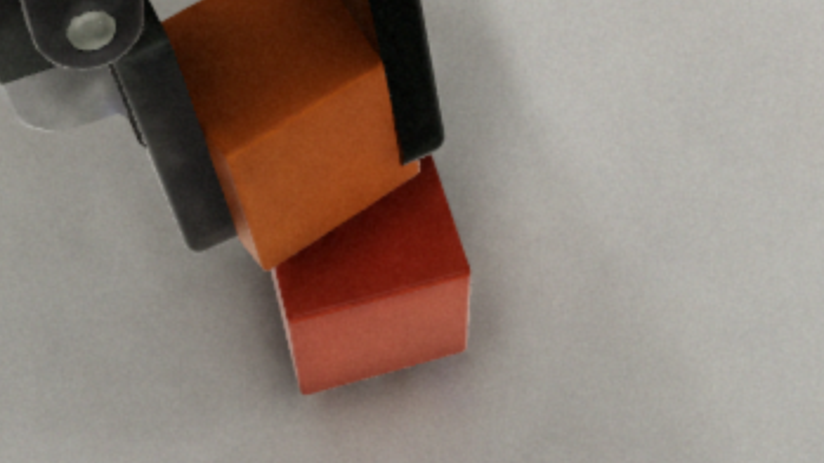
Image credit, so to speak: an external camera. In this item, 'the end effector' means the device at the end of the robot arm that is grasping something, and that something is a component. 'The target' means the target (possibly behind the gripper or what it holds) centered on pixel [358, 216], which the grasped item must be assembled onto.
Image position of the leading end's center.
(295, 165)
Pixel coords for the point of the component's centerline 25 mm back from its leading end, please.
(264, 46)
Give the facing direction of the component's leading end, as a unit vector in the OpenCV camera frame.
[0.08, 0.69, 0.72]
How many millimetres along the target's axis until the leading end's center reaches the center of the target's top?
3.2 mm
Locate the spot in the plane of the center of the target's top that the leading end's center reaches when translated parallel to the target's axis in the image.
(297, 177)
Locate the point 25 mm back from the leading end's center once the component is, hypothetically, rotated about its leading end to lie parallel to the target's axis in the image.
(281, 61)
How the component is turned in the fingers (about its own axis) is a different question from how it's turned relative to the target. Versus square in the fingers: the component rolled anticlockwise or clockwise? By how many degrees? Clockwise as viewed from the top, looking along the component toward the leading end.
anticlockwise, 11°
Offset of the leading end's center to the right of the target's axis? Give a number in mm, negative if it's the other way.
-7.8
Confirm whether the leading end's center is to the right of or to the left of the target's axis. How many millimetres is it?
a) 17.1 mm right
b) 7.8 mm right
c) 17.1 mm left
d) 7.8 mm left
d
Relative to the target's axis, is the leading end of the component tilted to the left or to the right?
right
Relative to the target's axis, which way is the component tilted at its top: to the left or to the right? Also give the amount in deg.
left, 5°
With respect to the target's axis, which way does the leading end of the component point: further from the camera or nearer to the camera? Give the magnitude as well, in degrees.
nearer, 6°
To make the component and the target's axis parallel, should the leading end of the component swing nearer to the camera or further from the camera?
further
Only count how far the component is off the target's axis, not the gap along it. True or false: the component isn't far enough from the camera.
False
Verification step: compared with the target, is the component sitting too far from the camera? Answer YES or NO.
YES
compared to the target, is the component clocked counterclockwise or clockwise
counterclockwise
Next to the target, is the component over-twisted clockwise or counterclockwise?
counterclockwise
